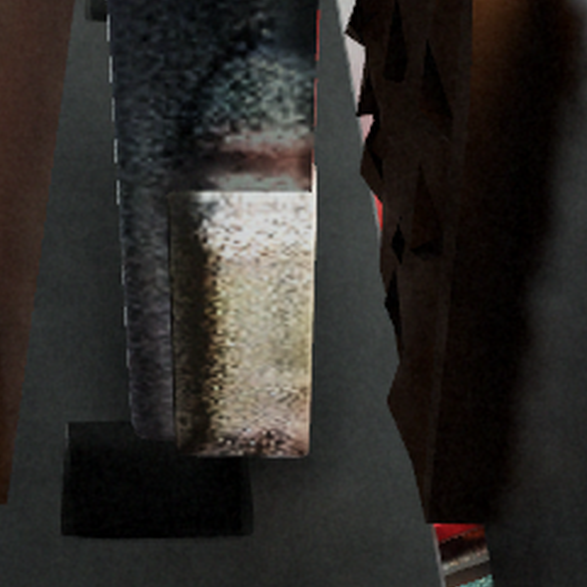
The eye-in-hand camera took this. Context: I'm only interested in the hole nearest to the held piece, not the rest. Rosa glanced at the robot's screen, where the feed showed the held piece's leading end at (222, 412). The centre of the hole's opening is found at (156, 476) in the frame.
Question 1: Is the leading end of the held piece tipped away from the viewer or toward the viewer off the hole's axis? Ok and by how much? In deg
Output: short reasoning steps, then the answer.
Leading end at (222, 412)
30 mm back along its center line: (219, 131)
If it were straight, that would be at (219, 133)
The difference has a component of 2.1 px away from the viewer
At about 10.71 px/mm, that's 2.1 / 10.71 = 0.2 mm
Its back end leans asin(0.2 / 30) = 0° that way
Answer: 0°
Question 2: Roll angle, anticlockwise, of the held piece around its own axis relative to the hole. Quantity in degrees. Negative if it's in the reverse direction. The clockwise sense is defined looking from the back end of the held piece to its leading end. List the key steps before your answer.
Across its leading end, its midline runs from (139, 411) to (306, 413)
Matched to the hole, that would run from (139, 414) to (305, 410)
So it's rolled about 2° clockwise
Answer: -2
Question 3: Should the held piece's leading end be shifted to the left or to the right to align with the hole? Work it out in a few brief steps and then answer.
Leading end at (222, 412), hole at (156, 476)
Gap along the axis ≈ 0.6 mm
Pushed straight in, it lands at (222, 417)
Its miss has a component of 67.4 px to the right
Scale that way ≈ 12.82 px/mm
Offset = 67.4 / 12.82 = 5.3 mm
Answer: left
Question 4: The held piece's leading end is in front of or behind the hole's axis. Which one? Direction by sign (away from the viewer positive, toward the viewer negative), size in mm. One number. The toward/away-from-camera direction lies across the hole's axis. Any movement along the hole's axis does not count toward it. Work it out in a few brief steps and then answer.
Leading end at (222, 412), hole at (156, 476)
Gap along the axis ≈ 0.6 mm
Pushed straight in, it lands at (222, 417)
Its miss has a component of 58.2 px away from the viewer
Scale that way ≈ 12.0 px/mm
Offset = 58.2 / 12.0 = 4.9 mm
Answer: 4.9
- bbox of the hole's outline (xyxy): [59, 418, 255, 540]
